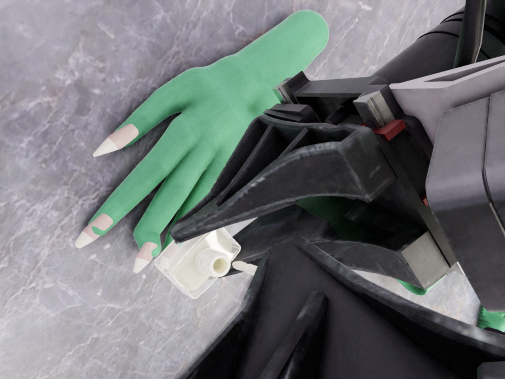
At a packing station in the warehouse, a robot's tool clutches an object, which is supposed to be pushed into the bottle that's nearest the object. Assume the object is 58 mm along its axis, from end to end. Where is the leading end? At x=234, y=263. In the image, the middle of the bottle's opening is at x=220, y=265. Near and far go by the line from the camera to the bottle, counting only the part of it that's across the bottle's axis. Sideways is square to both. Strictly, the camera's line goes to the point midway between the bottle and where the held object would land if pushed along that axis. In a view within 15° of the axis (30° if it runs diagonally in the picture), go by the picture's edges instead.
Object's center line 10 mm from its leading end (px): x=247, y=268
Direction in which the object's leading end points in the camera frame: [-0.53, -0.02, 0.85]
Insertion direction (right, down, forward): [-0.52, 0.00, 0.86]
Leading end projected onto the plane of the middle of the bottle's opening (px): x=206, y=255
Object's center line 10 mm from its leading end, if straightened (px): x=247, y=267
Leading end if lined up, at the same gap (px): x=250, y=275
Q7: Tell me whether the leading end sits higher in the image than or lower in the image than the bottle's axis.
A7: Higher
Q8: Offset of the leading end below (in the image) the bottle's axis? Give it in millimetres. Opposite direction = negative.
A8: -2.5
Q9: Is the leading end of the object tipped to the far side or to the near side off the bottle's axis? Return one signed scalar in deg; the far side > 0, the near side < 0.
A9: -1
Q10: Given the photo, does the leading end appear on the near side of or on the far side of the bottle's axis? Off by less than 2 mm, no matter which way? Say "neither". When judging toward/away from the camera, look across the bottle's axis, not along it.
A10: Near side
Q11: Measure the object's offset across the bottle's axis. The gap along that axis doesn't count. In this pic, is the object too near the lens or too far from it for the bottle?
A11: Too near
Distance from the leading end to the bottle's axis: 9.0 mm
